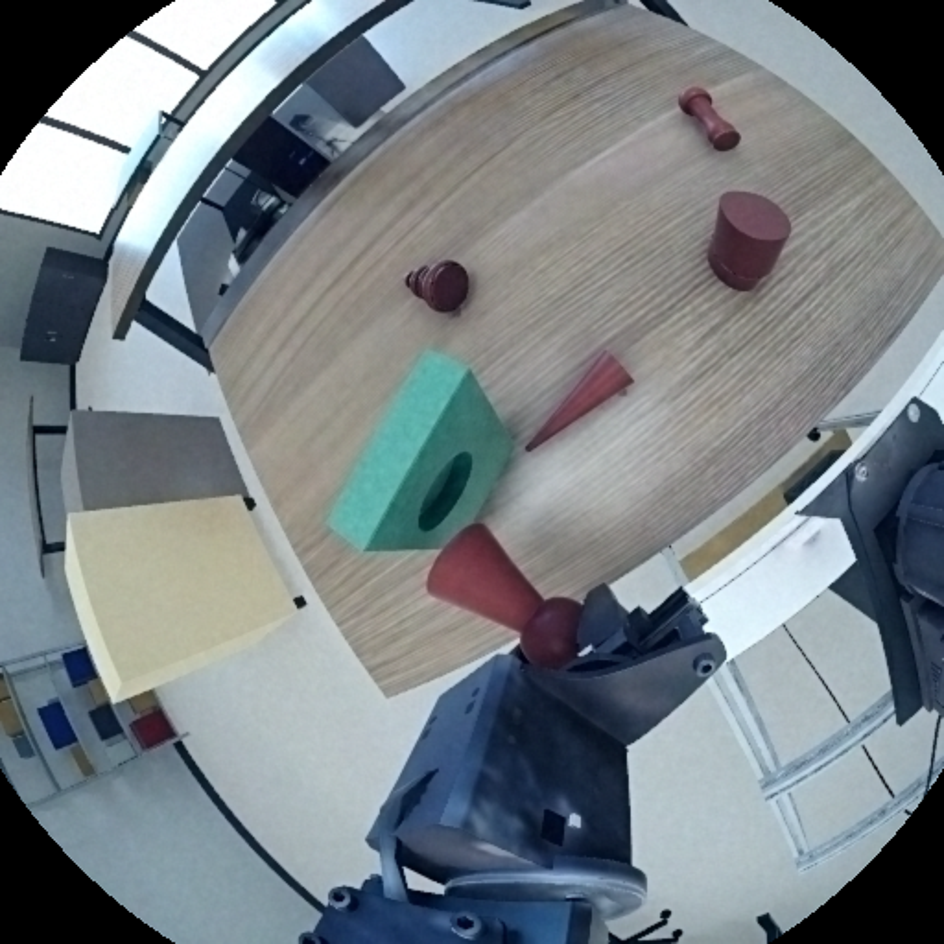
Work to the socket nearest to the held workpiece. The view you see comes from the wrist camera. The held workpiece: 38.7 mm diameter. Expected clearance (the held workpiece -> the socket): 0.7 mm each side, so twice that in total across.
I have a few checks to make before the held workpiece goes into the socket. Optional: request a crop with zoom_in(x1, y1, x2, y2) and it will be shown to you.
zoom_in(300, 360, 590, 650)
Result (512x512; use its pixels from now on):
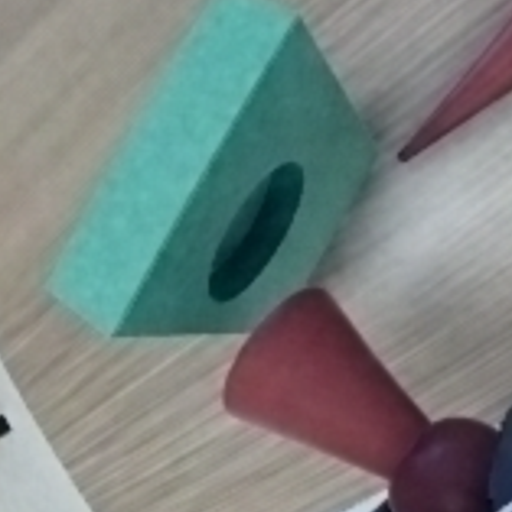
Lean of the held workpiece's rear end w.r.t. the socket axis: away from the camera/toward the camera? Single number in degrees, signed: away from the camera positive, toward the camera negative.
-7.2
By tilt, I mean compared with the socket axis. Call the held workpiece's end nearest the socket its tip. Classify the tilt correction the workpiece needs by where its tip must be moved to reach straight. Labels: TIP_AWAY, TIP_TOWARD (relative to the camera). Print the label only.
TIP_TOWARD
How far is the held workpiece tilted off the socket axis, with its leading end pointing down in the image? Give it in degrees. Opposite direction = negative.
-3.7
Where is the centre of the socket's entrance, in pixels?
x=258, y=233
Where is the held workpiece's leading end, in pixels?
x=273, y=348
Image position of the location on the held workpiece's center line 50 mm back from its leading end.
x=443, y=469
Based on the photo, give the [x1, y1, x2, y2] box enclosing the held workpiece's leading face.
[218, 282, 323, 411]
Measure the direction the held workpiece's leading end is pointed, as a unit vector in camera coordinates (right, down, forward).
[-0.77, -0.48, 0.42]
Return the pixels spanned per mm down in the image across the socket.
4.0
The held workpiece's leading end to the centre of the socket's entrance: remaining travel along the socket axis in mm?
17.7 mm
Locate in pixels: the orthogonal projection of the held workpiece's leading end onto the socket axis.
x=318, y=269
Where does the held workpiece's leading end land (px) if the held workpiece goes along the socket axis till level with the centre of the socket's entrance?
x=215, y=311
